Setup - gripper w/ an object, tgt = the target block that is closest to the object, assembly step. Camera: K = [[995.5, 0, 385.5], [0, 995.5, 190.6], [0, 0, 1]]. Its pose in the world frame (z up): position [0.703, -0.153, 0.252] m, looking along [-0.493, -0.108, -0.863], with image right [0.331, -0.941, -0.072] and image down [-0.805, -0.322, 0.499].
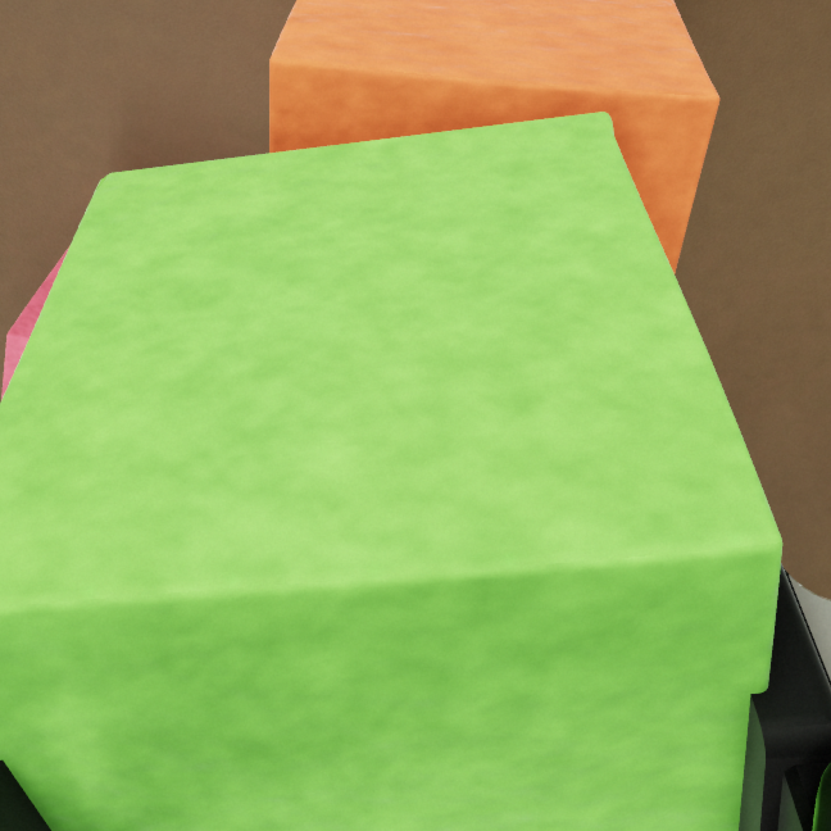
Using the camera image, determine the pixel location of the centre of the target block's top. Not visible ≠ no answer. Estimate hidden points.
[469, 266]
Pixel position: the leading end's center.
[388, 335]
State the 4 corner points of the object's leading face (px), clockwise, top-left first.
[105, 170], [609, 107], [619, 469], [220, 507]
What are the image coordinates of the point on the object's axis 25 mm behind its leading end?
[387, 476]
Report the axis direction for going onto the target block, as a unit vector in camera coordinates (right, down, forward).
[0.07, -0.50, 0.86]
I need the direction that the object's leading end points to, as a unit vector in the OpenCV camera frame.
[0.00, -0.53, 0.85]
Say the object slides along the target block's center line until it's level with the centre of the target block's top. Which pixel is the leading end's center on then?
[396, 264]
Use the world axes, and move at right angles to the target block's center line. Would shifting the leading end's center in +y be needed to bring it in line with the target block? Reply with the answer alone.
no
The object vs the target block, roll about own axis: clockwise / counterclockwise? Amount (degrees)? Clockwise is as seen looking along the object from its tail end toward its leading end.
11.7° counterclockwise
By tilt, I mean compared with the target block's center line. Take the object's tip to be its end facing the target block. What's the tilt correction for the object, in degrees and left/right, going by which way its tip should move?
3.9° right
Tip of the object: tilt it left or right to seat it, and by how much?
Right by 3.9°
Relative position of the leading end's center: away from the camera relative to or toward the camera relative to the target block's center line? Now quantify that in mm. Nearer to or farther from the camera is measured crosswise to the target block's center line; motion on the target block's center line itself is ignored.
0.3 mm away
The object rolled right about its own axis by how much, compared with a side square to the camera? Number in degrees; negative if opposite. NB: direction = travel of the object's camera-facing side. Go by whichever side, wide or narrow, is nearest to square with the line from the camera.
-8.3
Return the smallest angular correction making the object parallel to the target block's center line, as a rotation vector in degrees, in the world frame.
[-4, 1, 0]
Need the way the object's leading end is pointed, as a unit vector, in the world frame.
[0.01, 0.07, -1.00]
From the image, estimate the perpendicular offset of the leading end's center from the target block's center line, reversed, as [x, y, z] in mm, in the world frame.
[3.8, -10.4, 0.0]
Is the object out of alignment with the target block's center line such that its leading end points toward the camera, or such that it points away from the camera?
toward
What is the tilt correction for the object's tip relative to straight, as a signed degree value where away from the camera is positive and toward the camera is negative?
+1.8°
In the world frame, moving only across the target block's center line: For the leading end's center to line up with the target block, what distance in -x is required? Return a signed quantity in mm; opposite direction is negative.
-3.8
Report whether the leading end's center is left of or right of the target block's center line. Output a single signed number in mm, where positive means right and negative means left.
-11.1
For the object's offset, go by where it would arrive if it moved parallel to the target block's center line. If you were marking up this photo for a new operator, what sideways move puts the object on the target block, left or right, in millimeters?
Right, 11.1 mm
